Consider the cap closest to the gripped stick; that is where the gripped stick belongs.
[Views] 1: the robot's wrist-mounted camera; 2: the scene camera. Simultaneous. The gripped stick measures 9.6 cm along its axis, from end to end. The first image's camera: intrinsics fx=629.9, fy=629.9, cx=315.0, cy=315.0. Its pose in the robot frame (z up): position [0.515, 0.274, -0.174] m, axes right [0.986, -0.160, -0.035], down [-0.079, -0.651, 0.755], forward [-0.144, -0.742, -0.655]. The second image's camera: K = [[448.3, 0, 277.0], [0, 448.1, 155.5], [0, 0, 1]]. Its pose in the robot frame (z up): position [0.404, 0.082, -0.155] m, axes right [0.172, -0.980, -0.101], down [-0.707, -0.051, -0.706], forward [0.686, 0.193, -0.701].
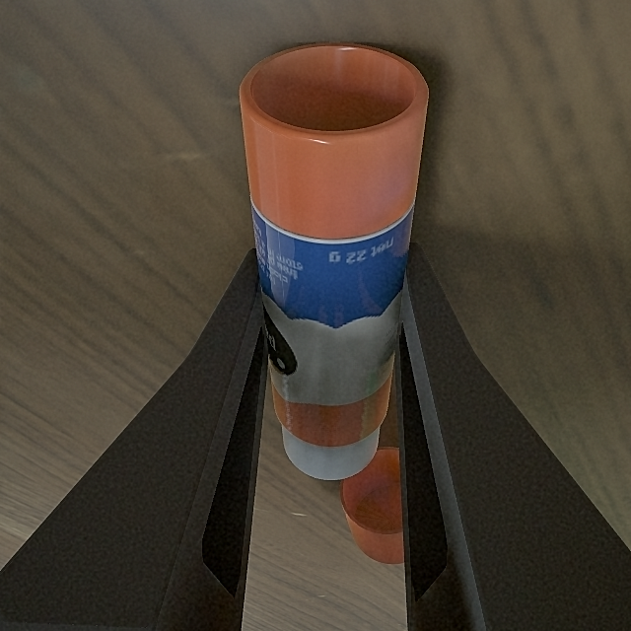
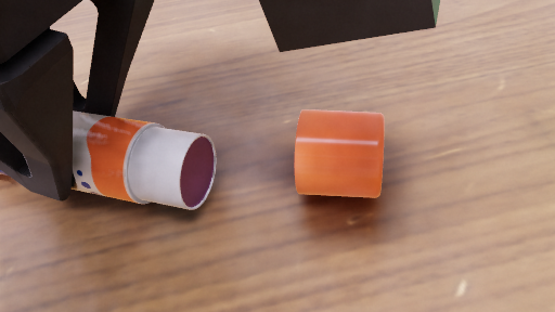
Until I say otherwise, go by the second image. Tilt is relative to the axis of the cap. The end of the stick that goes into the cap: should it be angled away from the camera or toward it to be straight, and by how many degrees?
Away from the camera, 6°
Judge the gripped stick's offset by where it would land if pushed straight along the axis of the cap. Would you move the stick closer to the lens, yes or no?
No
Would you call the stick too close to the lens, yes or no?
Yes
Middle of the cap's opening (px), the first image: x=386, y=488
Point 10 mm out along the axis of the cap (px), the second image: x=270, y=150
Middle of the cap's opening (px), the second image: x=301, y=151
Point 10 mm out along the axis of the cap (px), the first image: x=383, y=471
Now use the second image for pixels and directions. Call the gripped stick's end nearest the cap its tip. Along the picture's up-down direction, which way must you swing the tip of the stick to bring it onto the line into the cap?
Upward
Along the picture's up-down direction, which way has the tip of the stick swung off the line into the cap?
Downward
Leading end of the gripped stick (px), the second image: x=199, y=172
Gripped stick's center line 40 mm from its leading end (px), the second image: x=95, y=153
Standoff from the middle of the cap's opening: 0.0310 m
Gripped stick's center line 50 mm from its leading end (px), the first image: x=331, y=305
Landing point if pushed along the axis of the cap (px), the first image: x=345, y=490
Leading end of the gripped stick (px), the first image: x=330, y=436
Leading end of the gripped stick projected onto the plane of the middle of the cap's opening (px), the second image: x=295, y=178
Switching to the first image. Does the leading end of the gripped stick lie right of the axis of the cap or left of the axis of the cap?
Left
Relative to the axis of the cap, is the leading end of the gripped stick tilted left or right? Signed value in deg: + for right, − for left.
-8
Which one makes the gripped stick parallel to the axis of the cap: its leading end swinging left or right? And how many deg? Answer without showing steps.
Right, 8°
